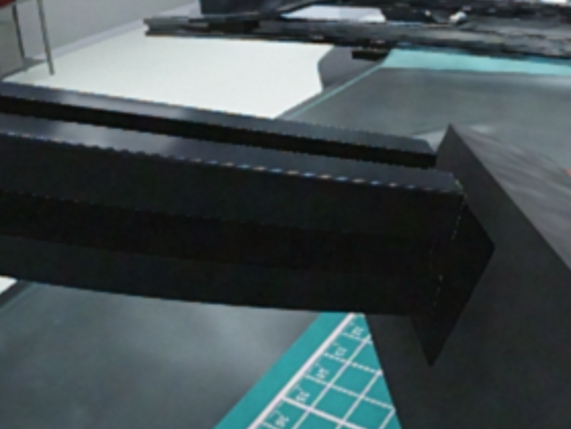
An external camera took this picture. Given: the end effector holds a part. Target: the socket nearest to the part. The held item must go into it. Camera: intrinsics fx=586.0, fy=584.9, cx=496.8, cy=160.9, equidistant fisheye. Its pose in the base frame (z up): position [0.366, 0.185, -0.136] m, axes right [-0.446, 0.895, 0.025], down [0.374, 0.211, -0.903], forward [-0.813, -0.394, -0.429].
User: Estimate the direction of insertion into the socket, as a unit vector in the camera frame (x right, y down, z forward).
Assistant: [0.82, 0.28, 0.50]
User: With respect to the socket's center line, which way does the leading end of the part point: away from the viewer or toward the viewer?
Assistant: Toward
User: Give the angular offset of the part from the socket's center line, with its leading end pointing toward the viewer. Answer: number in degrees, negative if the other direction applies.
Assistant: 5
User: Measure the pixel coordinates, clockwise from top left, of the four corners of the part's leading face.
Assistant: (425, 137), (466, 194), (430, 319), (398, 247)
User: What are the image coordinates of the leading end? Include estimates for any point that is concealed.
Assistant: (427, 224)
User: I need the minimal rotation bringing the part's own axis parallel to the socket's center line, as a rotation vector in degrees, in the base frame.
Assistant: [-7, -7, 0]
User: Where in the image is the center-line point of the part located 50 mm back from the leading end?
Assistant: (81, 185)
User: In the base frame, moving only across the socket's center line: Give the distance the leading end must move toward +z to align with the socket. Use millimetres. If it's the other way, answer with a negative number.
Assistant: -5.7
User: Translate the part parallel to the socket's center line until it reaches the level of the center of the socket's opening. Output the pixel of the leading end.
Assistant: (453, 231)
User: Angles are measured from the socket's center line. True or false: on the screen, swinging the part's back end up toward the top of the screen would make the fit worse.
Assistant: False
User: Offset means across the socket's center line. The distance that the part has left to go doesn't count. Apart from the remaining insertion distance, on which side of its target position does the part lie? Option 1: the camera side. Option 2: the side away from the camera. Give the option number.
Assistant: 1
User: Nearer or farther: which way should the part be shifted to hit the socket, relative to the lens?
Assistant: Farther
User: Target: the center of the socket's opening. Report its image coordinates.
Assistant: (438, 268)
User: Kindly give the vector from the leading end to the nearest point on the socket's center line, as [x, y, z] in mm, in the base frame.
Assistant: [2.7, -1.2, -5.7]
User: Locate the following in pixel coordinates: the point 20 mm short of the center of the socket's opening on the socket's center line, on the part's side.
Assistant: (315, 239)
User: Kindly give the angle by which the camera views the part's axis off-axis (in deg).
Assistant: 70°
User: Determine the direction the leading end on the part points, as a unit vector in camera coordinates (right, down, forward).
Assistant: [0.89, 0.12, 0.44]
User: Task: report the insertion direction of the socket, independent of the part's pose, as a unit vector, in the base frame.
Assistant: [-0.67, 0.60, -0.44]
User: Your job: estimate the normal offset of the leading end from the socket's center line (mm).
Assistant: 6.4 mm
